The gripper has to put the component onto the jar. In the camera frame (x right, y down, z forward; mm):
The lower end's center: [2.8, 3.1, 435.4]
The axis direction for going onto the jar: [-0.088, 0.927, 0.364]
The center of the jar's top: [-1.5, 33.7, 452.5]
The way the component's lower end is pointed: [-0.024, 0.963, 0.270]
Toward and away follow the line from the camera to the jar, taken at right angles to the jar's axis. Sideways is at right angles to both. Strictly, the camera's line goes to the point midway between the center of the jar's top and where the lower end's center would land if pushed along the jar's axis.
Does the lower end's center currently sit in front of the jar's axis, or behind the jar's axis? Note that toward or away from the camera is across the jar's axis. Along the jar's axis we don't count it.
In front
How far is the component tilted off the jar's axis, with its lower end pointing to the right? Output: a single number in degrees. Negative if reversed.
+4
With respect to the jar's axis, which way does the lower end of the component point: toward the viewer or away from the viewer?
Toward
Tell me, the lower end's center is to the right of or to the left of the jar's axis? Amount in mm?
Right, 1 mm
